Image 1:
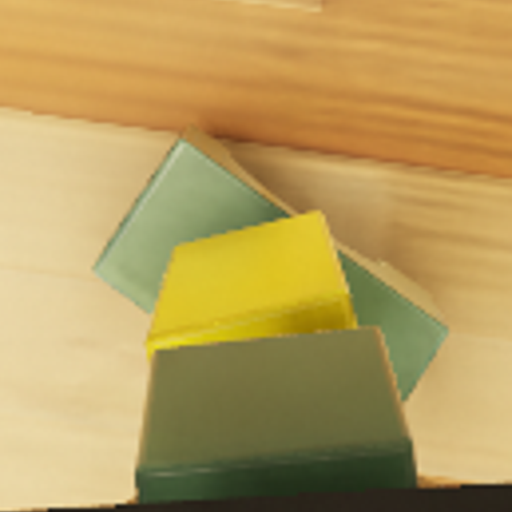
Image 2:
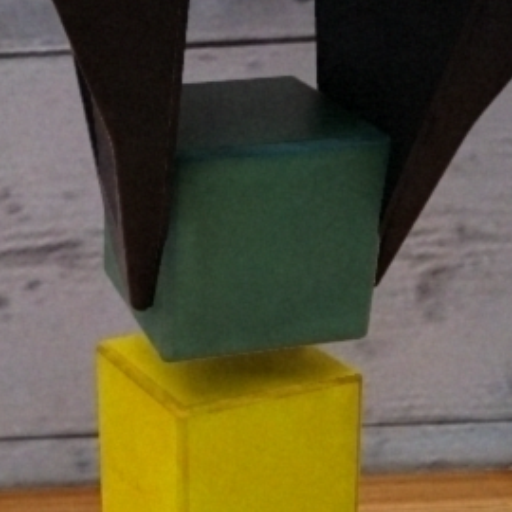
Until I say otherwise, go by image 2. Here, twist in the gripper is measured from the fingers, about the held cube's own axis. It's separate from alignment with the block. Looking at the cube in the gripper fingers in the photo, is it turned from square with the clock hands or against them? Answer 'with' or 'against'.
against
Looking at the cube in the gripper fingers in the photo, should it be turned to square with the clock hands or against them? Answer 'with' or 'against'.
with
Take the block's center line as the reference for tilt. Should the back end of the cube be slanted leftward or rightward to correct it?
It should be slanted leftward.
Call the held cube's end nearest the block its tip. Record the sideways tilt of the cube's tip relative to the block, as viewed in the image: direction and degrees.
Left, 4°
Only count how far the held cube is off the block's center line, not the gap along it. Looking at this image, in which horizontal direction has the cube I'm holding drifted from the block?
To the right.
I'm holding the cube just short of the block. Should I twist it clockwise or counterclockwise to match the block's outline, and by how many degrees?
Counterclockwise, 8 degrees.
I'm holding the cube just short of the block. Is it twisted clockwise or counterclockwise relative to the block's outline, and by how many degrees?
Clockwise, 8 degrees.
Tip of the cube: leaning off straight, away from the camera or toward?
Away
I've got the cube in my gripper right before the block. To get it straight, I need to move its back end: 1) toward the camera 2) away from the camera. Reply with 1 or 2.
2
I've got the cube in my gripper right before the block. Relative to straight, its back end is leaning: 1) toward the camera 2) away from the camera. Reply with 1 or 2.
1
